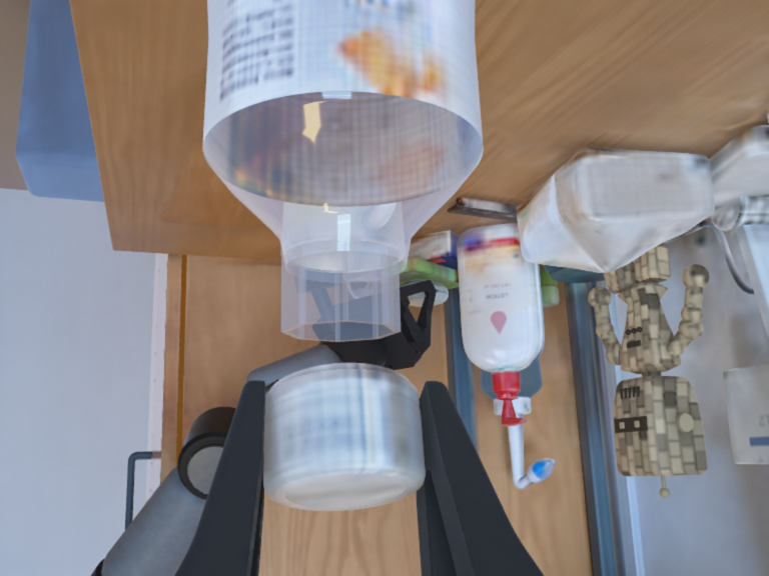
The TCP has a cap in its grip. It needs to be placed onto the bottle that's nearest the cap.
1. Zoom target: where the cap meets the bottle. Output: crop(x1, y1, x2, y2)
crop(230, 270, 510, 550)
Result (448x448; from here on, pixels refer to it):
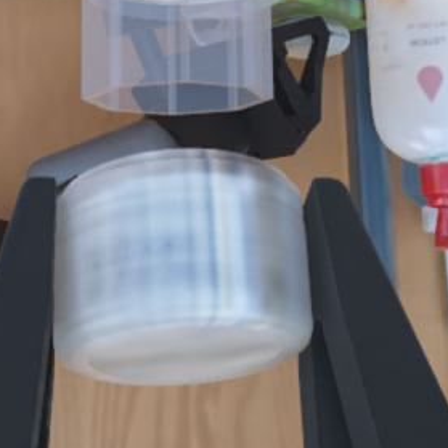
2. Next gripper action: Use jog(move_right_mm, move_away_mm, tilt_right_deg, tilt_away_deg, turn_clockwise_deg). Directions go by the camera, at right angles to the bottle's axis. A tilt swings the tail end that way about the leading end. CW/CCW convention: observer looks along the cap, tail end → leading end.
jog(0.4, 6.0, -2, 17, 0)
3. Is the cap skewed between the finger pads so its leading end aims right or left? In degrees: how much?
1.7 deg left
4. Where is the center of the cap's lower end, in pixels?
(176, 193)
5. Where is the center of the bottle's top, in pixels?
(178, 99)
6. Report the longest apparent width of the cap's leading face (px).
229
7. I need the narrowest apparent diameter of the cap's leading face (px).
90
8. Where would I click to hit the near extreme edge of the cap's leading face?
(174, 144)
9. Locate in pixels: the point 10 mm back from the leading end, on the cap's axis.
(181, 274)
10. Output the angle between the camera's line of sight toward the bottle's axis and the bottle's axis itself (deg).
79.6
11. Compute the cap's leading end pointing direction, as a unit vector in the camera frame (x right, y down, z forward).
[-0.08, -0.86, 0.51]
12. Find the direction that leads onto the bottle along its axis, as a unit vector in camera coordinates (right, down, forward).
[-0.03, -0.97, 0.24]
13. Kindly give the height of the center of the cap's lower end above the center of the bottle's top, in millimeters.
13
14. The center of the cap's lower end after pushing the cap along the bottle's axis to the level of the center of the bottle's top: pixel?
(175, 90)
